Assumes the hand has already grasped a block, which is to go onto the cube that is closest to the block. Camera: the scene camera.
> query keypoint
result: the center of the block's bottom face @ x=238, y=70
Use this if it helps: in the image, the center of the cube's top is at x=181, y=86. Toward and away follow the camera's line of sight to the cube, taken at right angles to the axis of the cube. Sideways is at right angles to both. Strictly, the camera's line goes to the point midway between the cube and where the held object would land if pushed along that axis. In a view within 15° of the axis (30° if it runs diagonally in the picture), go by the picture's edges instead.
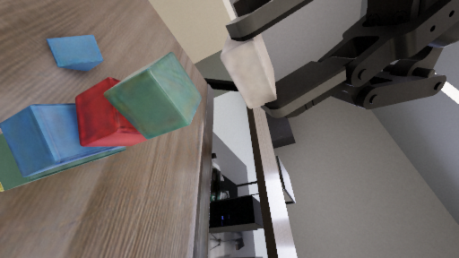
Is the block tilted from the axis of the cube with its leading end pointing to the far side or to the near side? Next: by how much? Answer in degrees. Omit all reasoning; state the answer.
Far side, 6 deg
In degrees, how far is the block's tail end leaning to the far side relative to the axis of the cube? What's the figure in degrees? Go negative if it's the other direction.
-6
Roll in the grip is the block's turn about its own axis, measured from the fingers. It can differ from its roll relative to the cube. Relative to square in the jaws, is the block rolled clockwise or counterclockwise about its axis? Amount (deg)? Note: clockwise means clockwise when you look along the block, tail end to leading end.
Counterclockwise, 8 deg
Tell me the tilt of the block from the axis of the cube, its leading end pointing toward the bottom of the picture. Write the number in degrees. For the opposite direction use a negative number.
-1
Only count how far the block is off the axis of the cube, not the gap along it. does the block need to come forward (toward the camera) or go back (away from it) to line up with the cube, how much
forward, 9.6 mm
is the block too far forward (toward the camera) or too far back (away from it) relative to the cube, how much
too far back, 9.6 mm
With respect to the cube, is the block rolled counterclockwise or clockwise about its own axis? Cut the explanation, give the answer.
Counterclockwise
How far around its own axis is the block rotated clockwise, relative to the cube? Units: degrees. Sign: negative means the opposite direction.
-8
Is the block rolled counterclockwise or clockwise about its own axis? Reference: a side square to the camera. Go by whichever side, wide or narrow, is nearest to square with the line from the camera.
Counterclockwise
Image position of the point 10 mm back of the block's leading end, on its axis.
x=256, y=62
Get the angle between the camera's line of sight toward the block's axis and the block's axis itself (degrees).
74 deg
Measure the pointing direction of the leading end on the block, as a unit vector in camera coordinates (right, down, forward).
[-0.88, 0.24, 0.42]
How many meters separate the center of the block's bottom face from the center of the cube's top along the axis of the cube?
0.0280 m
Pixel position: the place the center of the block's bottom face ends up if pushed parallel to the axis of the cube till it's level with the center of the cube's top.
x=193, y=90
